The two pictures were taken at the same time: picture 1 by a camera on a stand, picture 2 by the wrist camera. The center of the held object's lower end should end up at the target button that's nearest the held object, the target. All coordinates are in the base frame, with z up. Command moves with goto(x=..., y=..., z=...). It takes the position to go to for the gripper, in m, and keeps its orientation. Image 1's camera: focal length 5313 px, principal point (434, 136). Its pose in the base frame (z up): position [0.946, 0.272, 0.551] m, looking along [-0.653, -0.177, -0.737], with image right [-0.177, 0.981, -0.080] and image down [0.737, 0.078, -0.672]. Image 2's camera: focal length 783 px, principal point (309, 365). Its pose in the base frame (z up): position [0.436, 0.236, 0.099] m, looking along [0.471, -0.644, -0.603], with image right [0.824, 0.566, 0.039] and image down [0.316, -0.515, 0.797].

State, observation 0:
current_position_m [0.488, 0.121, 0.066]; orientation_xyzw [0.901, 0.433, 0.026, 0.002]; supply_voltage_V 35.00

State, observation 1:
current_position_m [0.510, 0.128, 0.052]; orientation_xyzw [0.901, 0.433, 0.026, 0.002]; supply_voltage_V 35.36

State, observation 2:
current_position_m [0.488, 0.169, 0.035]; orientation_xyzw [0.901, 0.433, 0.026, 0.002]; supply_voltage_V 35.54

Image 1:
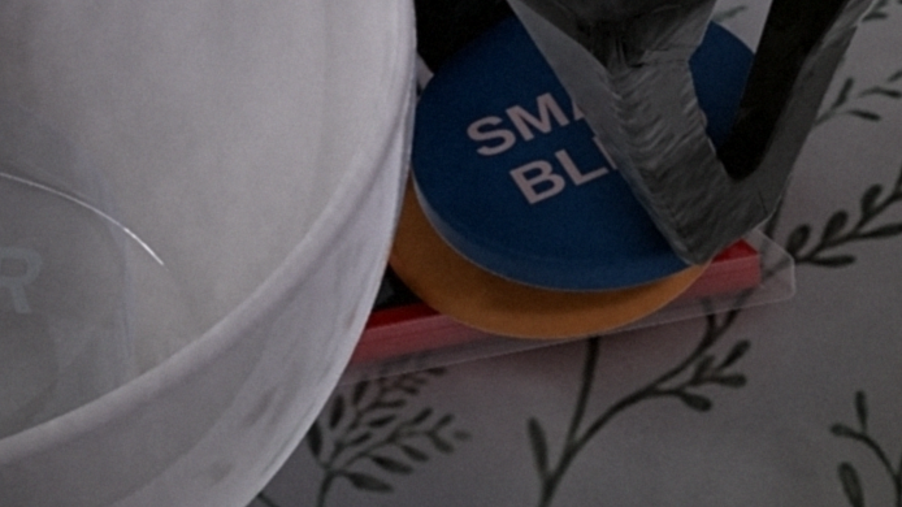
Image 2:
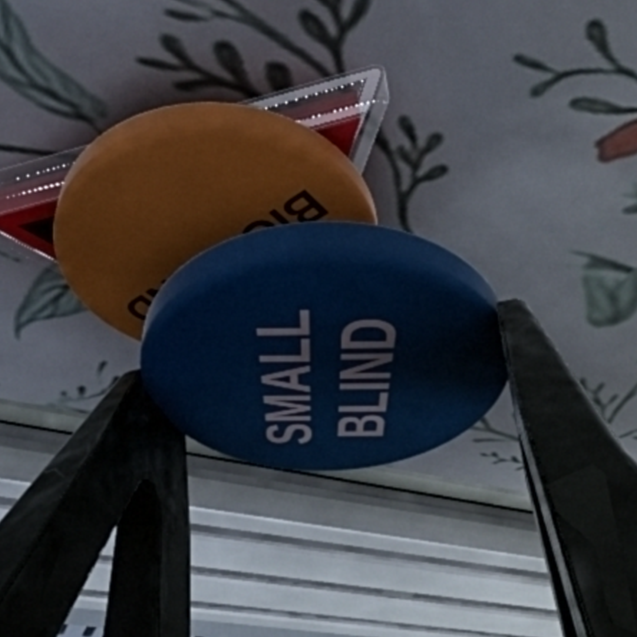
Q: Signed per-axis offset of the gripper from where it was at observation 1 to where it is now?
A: [-0.022, 0.041, -0.017]
